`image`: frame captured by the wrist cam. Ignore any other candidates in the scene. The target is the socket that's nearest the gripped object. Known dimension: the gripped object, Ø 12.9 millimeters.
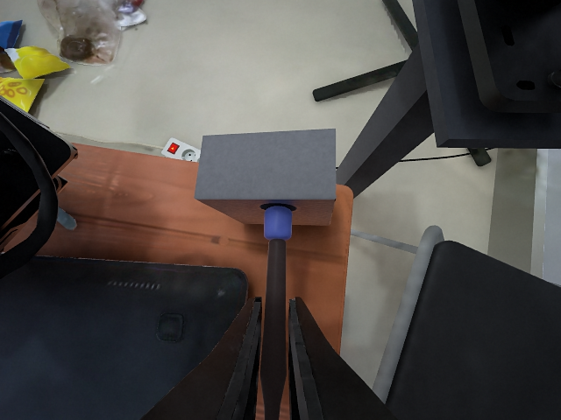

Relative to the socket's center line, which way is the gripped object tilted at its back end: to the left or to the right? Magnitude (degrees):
Right, 1°

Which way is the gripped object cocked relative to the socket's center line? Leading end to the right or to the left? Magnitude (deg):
Left, 1°

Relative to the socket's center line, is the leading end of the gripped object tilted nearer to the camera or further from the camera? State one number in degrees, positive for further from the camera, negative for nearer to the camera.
5

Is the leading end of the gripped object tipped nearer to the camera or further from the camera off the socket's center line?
Further

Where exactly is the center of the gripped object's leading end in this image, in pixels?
[278, 208]

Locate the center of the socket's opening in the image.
[278, 207]

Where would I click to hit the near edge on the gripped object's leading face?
[278, 204]

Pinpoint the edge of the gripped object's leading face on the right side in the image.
[291, 209]

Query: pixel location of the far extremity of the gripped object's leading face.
[278, 212]

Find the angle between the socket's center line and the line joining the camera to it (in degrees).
77°

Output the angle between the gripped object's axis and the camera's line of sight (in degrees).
72°

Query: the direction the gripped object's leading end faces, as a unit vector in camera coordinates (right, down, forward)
[0.03, -0.95, 0.30]

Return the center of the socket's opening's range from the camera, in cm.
10.5 cm

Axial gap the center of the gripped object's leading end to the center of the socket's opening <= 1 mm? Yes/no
Yes

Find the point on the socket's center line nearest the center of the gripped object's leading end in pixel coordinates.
[278, 208]

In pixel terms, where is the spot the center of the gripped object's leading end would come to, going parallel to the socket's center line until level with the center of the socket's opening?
[278, 208]

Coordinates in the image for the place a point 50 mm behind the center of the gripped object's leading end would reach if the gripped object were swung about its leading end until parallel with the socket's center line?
[272, 323]

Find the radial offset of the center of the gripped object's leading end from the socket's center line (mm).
0.5 mm
